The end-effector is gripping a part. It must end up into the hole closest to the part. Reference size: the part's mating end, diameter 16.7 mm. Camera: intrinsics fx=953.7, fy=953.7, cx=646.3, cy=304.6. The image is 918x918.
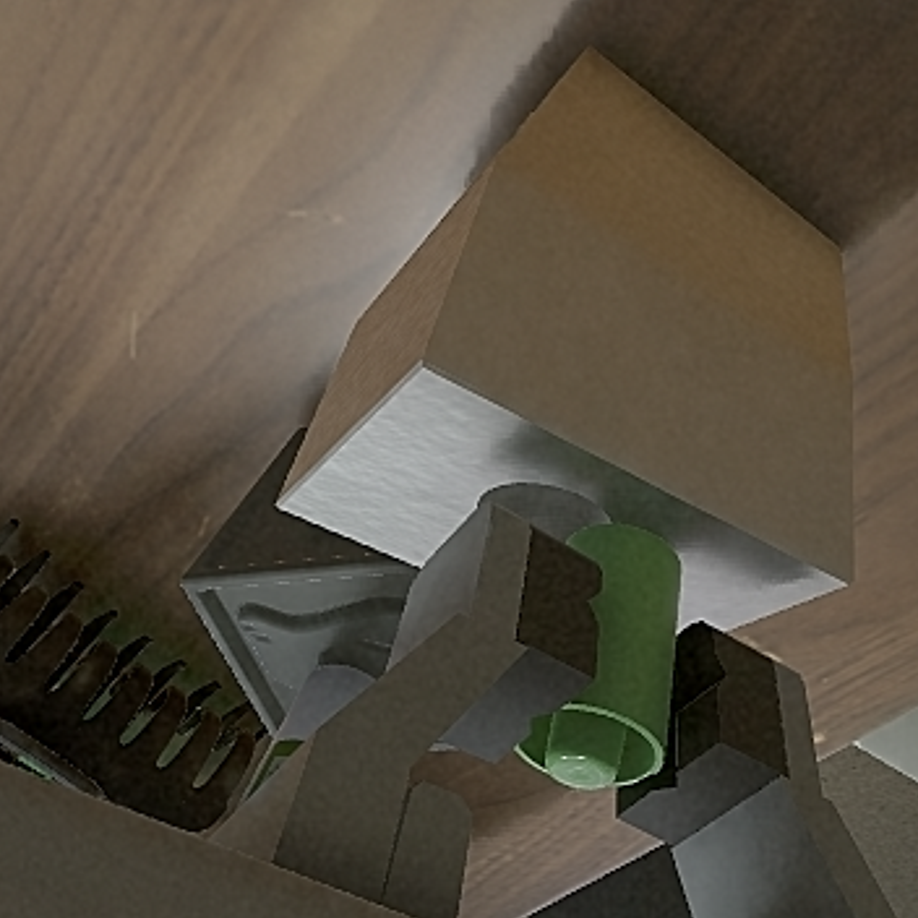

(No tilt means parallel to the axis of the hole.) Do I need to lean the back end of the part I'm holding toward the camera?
No.
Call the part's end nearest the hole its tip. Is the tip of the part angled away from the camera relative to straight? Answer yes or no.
yes
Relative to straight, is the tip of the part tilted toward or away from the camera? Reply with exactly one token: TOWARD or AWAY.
AWAY
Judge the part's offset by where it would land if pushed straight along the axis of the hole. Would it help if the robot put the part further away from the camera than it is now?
Yes
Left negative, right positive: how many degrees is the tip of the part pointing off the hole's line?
2°
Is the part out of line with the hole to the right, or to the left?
right
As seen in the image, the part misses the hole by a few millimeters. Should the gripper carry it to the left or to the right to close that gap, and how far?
To the left, 10.9 mm
